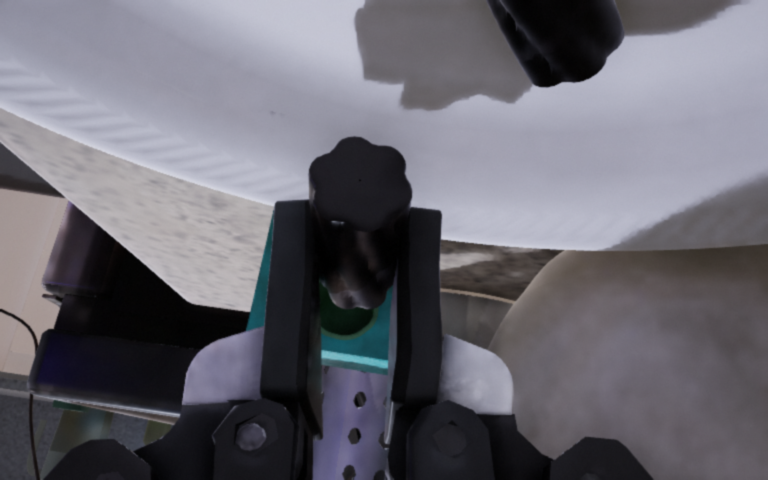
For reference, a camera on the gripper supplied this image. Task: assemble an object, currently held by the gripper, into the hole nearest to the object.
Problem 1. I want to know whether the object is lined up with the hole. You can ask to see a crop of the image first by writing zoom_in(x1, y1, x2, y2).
zoom_in(160, 120, 490, 450)
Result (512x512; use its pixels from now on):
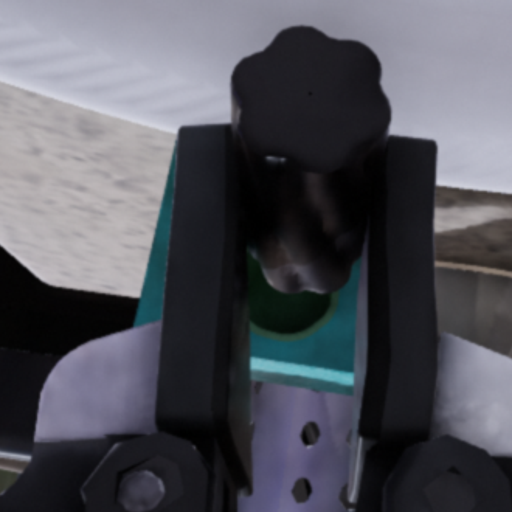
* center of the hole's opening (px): [283, 284]
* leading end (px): [305, 243]
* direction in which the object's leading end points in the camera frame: [-0.03, 0.40, 0.92]
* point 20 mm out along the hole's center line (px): [278, 252]

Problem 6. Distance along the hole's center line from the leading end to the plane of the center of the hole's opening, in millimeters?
Can't tell exactly when looking along the axis: roughly 27 to 45 mm. A side view would help.
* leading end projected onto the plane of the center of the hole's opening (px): [310, 306]
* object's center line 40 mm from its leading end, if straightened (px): [297, 125]

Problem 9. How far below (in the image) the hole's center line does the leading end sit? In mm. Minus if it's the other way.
+3.8

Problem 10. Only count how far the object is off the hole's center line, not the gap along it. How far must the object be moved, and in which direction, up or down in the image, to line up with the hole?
3.8 mm up

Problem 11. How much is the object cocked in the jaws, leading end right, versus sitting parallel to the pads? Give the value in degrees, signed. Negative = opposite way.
+2

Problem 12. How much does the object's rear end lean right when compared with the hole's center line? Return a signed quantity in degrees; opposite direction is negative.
0

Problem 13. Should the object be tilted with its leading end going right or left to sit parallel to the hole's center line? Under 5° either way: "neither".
neither

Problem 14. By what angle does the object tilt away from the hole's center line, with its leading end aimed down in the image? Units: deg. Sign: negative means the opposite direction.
+4

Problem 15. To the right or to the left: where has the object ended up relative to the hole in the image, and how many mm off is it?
To the right, 4.5 mm
